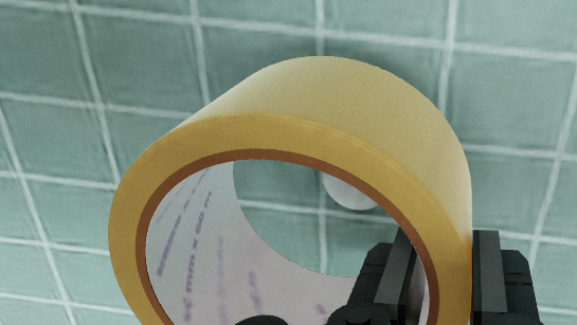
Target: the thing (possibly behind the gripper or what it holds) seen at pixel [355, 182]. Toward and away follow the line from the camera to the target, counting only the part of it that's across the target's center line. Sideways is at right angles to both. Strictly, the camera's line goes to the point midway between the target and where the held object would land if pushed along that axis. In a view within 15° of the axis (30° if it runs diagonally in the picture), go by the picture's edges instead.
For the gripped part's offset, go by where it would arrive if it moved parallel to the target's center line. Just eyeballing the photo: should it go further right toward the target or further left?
It should go further right.
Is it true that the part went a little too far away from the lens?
No
